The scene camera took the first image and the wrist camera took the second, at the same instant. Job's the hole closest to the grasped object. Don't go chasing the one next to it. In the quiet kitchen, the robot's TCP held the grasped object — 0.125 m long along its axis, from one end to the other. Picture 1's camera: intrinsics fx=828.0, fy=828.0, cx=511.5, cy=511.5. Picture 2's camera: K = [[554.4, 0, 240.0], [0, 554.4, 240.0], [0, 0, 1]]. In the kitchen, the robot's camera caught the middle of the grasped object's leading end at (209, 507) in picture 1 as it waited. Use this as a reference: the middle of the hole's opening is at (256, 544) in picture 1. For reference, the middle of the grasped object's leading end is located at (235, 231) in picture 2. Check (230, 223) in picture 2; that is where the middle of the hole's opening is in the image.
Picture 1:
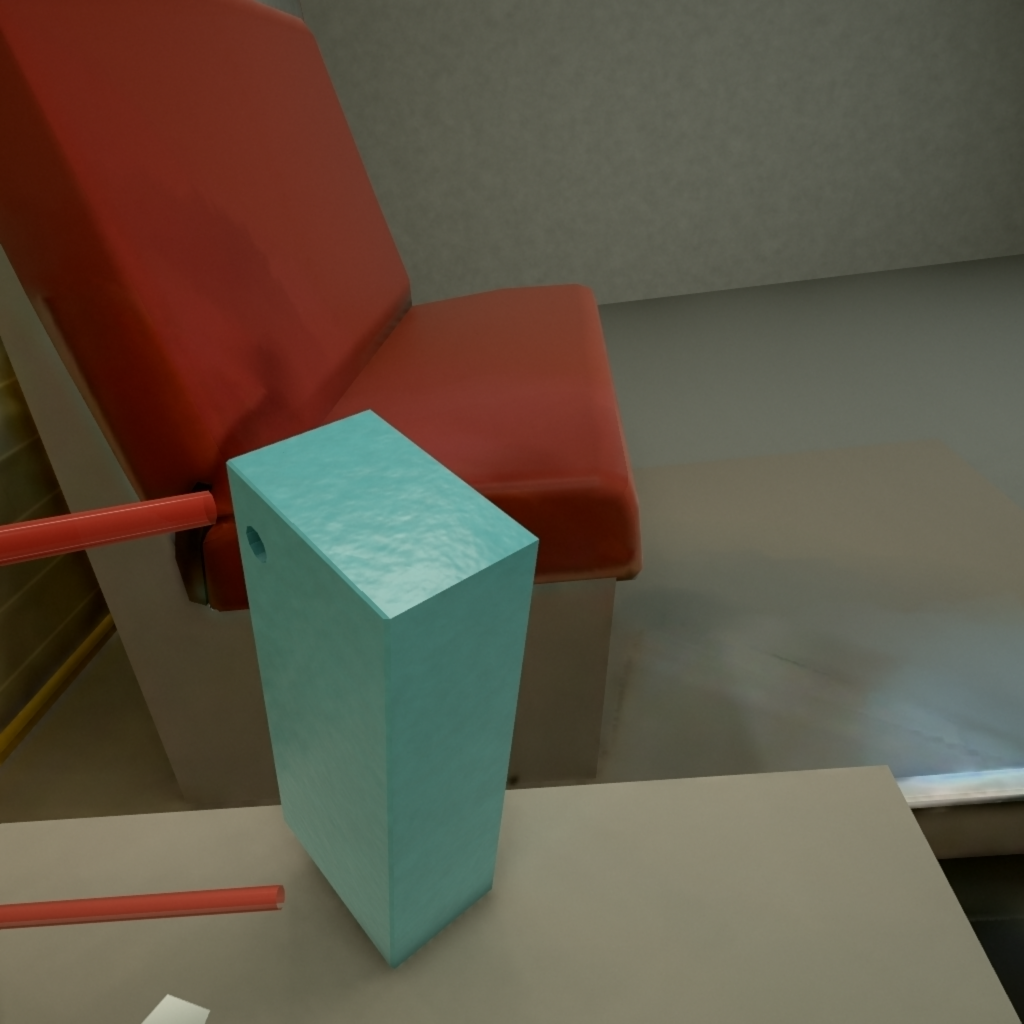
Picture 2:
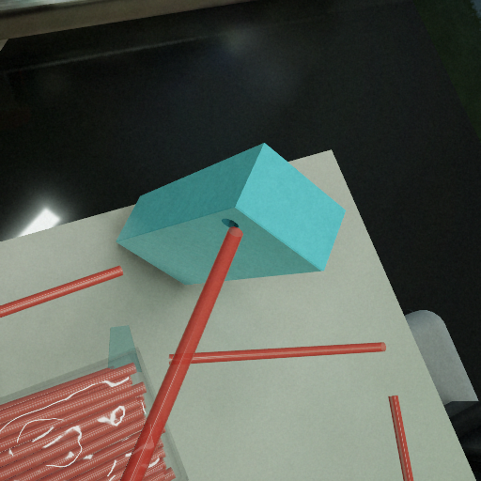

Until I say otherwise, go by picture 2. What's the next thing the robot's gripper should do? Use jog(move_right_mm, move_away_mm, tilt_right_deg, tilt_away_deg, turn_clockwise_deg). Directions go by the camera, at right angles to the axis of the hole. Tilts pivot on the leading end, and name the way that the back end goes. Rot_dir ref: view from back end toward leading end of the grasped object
jog(-3.0, 9.4, -1, 11, 0)
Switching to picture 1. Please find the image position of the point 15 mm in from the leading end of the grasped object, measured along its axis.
(108, 526)
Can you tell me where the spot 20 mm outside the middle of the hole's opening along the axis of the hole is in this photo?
(137, 595)
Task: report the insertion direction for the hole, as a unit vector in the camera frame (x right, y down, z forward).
[0.74, -0.37, 0.56]
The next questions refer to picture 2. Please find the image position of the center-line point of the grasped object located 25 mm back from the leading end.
(210, 291)
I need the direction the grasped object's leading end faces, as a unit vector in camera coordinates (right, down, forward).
[0.32, -0.77, 0.55]
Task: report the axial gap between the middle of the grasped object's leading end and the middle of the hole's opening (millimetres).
6
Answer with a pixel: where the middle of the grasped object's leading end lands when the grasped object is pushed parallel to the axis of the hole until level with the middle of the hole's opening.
(242, 217)
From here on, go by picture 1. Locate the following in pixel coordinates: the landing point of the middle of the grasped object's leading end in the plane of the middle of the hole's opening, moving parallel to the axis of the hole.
(245, 494)
